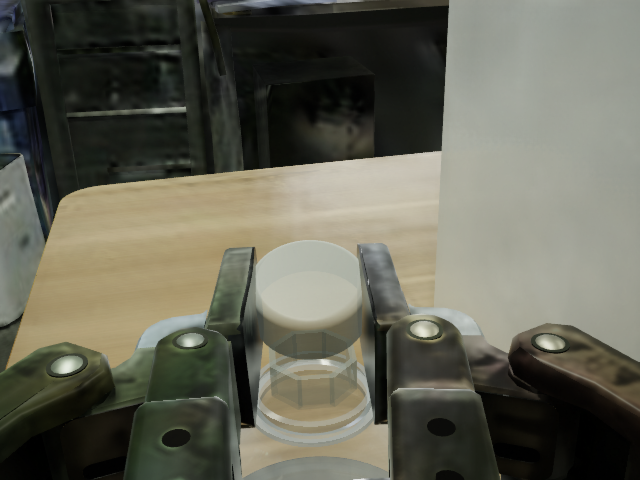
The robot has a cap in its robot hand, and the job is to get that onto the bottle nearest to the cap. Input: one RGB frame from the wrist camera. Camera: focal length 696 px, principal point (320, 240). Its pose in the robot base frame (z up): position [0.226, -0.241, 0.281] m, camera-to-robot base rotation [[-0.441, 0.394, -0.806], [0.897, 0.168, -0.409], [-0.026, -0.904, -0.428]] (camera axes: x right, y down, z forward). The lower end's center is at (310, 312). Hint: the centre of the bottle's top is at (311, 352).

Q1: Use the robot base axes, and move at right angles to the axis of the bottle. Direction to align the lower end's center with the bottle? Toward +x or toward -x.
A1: +x
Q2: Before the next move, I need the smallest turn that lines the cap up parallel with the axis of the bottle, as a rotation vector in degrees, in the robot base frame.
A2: [8, -17, 0]
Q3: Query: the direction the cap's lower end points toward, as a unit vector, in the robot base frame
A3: [-0.29, -0.14, -0.95]
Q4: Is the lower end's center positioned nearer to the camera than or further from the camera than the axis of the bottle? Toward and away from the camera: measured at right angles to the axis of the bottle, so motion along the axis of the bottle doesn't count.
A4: Further
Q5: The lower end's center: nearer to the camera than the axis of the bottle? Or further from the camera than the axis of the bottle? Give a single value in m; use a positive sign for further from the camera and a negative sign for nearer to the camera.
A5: 0.0047
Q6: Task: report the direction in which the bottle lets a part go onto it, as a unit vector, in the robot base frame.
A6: [0.00, 0.00, -1.00]
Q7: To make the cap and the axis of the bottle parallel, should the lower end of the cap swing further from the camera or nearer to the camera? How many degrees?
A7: 19° nearer
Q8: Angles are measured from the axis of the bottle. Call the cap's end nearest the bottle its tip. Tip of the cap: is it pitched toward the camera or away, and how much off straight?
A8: Away, 19°
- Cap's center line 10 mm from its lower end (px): (308, 282)
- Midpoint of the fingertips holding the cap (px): (308, 281)
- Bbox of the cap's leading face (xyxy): [253, 271, 367, 359]
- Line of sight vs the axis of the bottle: 55°
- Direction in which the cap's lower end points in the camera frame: [0.03, 0.72, 0.70]
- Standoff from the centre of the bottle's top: 0.0074 m
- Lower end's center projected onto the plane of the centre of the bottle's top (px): (311, 341)
